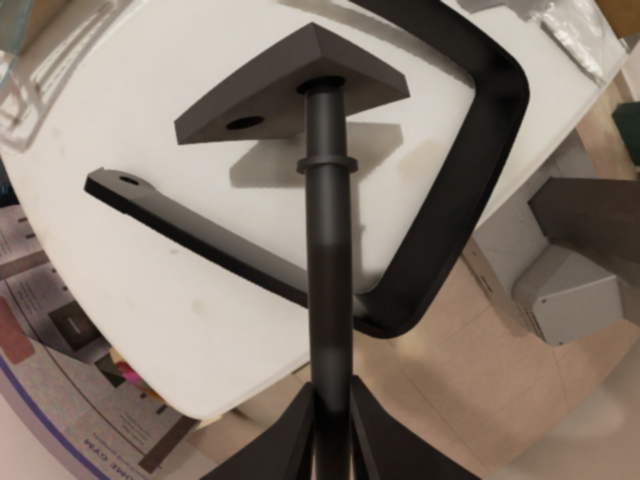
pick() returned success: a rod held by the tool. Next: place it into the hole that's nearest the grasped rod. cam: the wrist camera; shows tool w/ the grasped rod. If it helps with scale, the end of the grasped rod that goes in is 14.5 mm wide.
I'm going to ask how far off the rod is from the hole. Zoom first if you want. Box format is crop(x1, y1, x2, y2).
crop(220, 40, 400, 220)
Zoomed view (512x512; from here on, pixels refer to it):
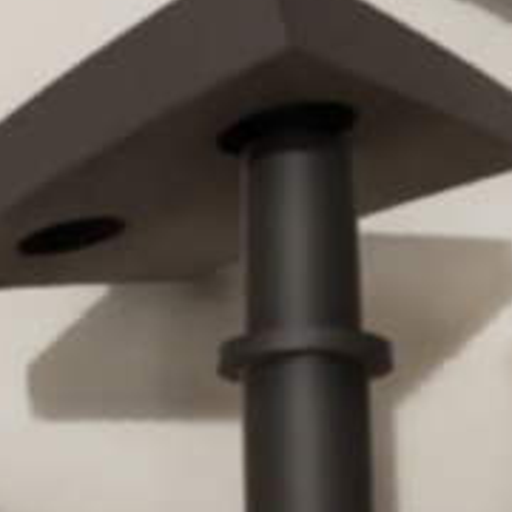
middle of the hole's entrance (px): (287, 130)
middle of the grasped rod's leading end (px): (298, 156)
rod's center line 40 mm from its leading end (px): (307, 455)
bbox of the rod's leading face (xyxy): [241, 129, 353, 179]
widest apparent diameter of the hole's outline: 144 px
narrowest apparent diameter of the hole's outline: 46 px
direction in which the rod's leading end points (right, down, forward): [-0.03, -1.00, -0.01]
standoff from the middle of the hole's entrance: 0.004 m
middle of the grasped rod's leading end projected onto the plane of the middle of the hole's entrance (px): (290, 127)

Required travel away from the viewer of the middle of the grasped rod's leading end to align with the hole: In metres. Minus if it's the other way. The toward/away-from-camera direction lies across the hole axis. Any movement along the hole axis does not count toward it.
0.001

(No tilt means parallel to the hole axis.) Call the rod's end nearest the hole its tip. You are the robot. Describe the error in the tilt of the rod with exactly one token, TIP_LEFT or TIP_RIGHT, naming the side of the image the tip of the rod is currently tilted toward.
TIP_RIGHT

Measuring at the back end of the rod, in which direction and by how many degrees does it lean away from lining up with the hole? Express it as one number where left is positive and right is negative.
+10°

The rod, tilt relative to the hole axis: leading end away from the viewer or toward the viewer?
away

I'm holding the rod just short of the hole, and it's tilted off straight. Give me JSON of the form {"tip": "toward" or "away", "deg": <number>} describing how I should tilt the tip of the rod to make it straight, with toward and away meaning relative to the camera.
{"tip": "toward", "deg": 11}
